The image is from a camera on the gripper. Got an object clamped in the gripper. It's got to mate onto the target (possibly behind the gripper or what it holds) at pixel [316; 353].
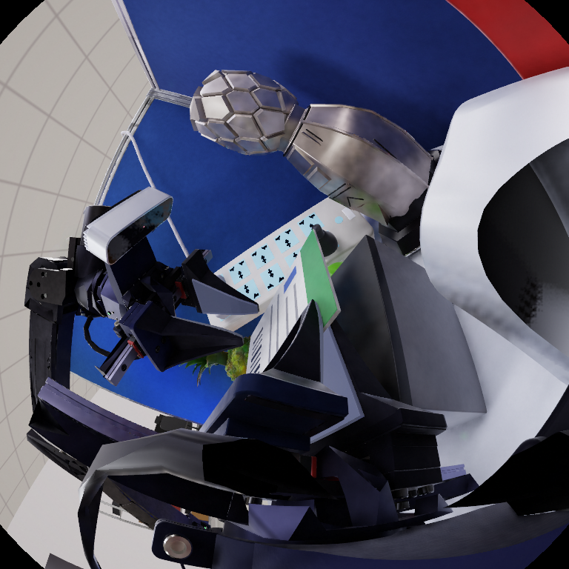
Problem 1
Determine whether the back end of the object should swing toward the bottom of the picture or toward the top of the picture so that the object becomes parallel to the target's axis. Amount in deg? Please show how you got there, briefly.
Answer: Leading end at [279, 329]
10 mm back along its center line: [266, 325]
If it were straight, that would be at [266, 325]
The difference has a component of 0.3 px toward the top of the picture
At about 1.48 px/mm, that's 0.3 / 1.48 = 0.2 mm
Its back end leans asin(0.2 / 10) = 1° that way, so its leading end points toward the bottom of the picture
Answer: Down, 1 degree
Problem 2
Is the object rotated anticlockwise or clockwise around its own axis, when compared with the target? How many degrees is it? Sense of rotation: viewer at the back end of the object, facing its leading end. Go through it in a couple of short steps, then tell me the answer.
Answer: Across its leading end, its midline runs from [248, 377] to [325, 258]
Matched to the target, that would run from [250, 362] to [327, 274]
So it's rolled about 14° anticlockwise
Answer: Anticlockwise, 14 degrees
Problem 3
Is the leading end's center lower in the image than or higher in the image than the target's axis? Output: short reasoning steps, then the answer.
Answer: Leading end at [279, 329], target at [316, 353]
Gap along the axis ≈ 37.7 mm
Pushed straight on, it lands at [326, 344]
Its miss has a component of 11.2 px toward the top of the picture
Scale that way ≈ 1.32 px/mm
Offset = 11.2 / 1.32 = 8.5 mm
Answer: Higher
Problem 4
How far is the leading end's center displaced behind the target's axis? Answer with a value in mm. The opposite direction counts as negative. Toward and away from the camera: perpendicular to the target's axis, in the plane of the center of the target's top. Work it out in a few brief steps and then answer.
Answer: Leading end at [279, 329], target at [316, 353]
Gap along the axis ≈ 37.7 mm
Pushed straight on, it lands at [326, 344]
Its miss has a component of 6.4 px toward the viewer
Scale that way ≈ 0.6 px/mm
Offset = 6.4 / 0.6 = 10.7 mm
Answer: -10.7
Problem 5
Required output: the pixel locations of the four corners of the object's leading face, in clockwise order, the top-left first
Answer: [315, 230], [341, 310], [242, 428], [252, 337]
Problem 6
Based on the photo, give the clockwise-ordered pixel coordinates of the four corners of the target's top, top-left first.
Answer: [365, 233], [402, 406], [270, 448], [283, 331]
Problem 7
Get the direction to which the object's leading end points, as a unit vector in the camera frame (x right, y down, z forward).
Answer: [0.90, 0.37, 0.24]
